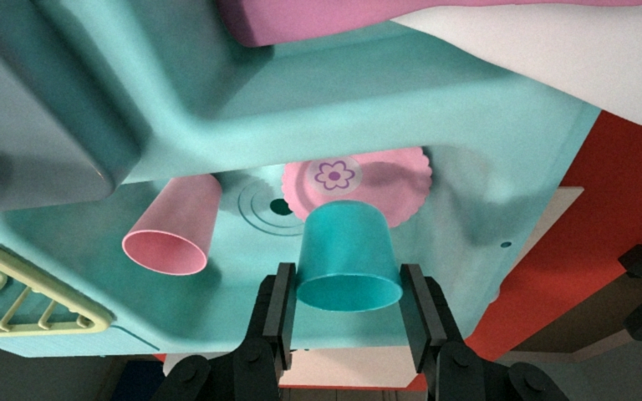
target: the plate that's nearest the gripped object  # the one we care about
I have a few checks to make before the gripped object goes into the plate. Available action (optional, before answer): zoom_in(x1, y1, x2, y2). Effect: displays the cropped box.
zoom_in(240, 40, 550, 350)
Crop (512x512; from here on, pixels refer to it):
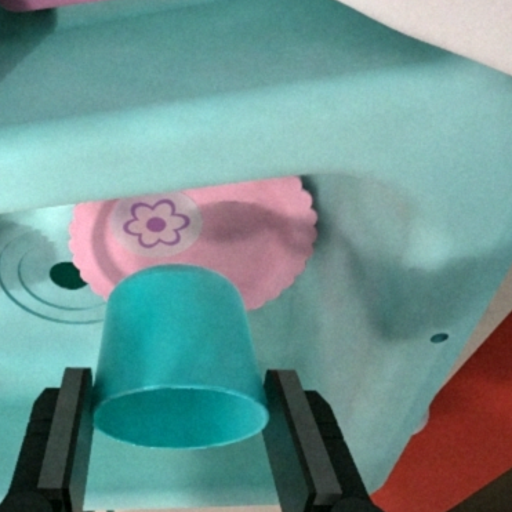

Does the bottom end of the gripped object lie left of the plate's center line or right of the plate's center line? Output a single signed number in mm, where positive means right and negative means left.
-5.1

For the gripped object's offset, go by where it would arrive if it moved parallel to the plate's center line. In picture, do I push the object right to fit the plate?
Yes

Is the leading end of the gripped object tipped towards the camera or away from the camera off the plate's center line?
towards

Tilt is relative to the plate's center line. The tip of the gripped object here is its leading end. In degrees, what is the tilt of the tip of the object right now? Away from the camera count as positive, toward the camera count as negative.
-6°

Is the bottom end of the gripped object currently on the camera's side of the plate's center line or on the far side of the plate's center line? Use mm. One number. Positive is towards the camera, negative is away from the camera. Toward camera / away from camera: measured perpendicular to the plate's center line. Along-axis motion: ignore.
4.1

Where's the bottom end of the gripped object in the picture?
(173, 296)

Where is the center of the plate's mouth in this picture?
(185, 249)

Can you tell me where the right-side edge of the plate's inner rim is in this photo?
(291, 242)

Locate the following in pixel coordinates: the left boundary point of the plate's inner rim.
(83, 256)

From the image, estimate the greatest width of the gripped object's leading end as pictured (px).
119 px

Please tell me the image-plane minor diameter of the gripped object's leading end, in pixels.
67 px

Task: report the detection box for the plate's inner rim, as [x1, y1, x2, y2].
[83, 162, 291, 313]

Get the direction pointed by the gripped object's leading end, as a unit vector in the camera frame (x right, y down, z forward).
[0.02, -0.79, 0.61]

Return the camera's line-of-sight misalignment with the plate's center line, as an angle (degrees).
44 degrees

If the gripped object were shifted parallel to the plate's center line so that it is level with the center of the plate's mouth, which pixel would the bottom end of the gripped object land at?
(170, 242)

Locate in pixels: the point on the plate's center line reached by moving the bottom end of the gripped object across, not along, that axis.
(189, 303)

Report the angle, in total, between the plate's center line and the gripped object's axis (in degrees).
7 degrees
